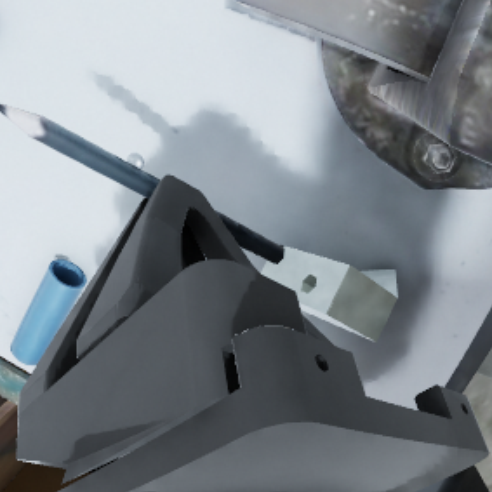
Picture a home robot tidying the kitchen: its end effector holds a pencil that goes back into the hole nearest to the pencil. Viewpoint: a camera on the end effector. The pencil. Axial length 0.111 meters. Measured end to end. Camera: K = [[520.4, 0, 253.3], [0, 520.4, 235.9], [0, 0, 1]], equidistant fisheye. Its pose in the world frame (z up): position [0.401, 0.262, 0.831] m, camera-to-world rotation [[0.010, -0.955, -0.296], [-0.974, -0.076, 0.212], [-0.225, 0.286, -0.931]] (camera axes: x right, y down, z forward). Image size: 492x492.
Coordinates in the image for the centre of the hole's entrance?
(309, 283)

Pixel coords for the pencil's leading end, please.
(278, 255)

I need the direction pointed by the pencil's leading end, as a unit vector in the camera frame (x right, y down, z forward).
[0.71, 0.38, 0.59]

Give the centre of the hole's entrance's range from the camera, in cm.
20.3 cm

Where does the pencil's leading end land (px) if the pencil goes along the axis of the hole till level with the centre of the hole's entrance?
(314, 278)

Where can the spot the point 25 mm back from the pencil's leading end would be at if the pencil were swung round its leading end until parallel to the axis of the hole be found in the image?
(227, 224)

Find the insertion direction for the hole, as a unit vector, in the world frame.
[-0.58, -0.61, -0.54]

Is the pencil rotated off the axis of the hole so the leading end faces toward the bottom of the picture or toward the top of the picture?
Up

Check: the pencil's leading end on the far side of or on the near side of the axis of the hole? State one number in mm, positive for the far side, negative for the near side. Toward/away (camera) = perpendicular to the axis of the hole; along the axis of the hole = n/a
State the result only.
-1.3

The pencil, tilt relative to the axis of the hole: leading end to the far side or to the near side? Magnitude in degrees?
3° to the far side

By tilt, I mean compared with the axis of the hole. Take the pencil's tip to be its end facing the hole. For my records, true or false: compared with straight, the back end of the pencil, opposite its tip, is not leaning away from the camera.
True
